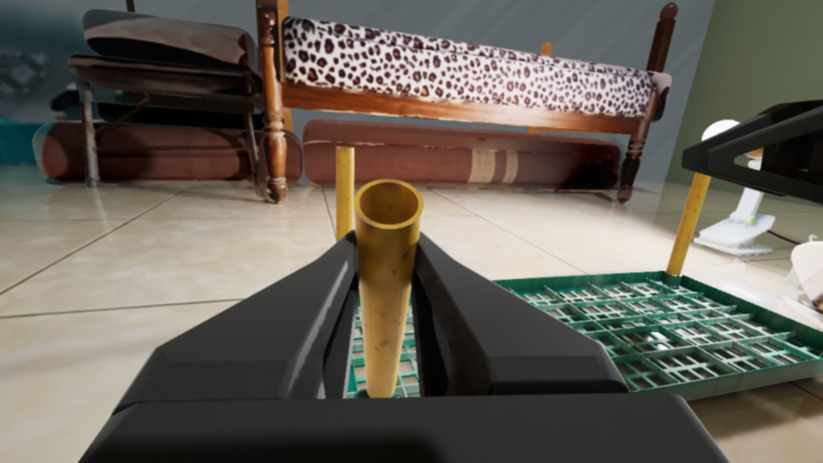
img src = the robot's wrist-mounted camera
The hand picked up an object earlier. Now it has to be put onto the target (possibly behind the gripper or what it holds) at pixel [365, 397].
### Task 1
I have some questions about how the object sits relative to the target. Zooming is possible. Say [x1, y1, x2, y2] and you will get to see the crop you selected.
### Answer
[300, 290, 460, 450]
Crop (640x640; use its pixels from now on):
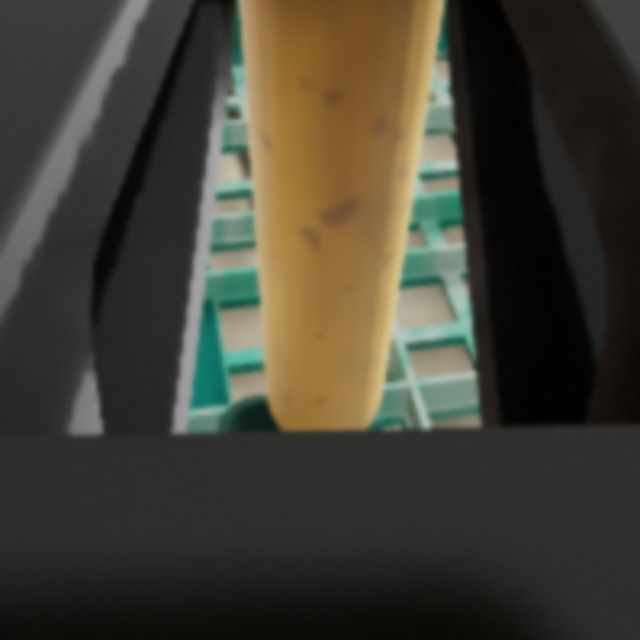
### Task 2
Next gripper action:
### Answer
Swing the object's top 33.4 degrees farther from the camera, pivoting on its leading end. Move the object 10.3 mm left and 1.2 mm farther from the camera. Then push it straight on.
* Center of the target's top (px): x=263, y=427
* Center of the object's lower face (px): x=325, y=386
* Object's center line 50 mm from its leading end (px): x=329, y=284
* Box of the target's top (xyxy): [217, 395, 308, 462]
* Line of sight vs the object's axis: 15.3 degrees
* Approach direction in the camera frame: [-0.06, 0.96, 0.29]
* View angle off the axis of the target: 47.3 degrees
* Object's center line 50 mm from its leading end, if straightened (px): x=336, y=127
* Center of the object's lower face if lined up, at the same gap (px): x=264, y=381
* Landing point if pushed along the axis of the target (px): x=322, y=432
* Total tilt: 33.4 degrees
